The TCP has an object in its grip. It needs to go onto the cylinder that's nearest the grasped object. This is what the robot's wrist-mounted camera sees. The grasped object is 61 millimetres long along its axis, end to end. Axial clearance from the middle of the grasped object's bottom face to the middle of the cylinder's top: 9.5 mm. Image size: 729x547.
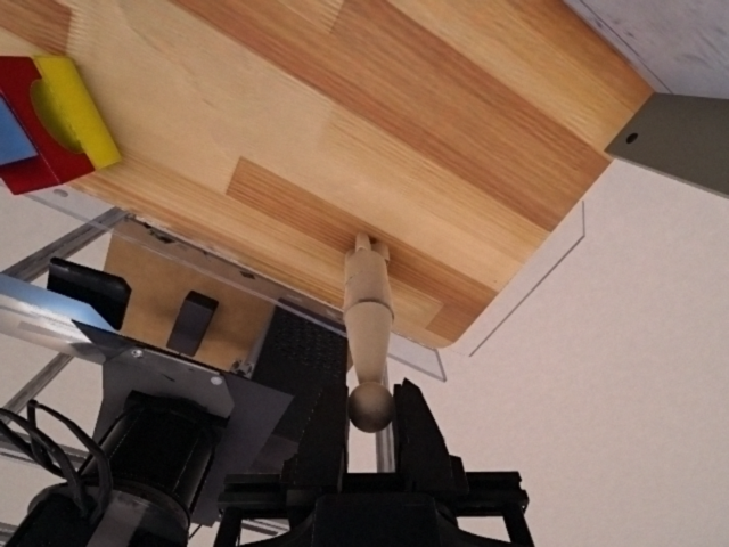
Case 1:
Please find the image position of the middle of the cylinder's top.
[368, 319]
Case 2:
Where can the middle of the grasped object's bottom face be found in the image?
[368, 318]
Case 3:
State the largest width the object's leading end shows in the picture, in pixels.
47
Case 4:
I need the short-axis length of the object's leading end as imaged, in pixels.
32
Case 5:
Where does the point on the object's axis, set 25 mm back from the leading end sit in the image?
[369, 357]
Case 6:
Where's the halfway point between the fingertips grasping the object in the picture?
[370, 397]
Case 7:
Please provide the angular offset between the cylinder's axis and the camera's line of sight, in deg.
37
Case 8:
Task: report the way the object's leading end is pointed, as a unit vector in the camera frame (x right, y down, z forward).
[-0.01, -0.64, 0.77]
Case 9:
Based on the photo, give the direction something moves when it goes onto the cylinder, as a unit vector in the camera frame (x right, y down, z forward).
[-0.01, -0.50, 0.87]
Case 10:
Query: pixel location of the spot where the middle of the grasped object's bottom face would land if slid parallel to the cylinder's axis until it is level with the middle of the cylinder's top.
[368, 308]
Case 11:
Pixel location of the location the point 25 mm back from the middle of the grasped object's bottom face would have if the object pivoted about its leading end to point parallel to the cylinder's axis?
[369, 350]
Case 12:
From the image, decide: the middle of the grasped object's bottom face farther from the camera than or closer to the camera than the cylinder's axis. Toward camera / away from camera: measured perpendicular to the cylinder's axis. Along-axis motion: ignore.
Closer
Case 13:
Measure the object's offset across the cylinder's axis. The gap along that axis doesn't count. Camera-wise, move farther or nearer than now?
Farther
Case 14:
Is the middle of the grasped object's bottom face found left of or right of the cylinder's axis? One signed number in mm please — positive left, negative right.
0
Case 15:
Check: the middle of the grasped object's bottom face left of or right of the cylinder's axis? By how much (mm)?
0 mm
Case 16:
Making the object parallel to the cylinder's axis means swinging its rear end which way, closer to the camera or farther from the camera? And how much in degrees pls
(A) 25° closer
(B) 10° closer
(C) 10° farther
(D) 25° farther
B
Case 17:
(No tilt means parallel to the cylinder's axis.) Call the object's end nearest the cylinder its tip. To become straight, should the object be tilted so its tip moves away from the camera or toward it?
It should be tilted so its tip moves away from the camera.
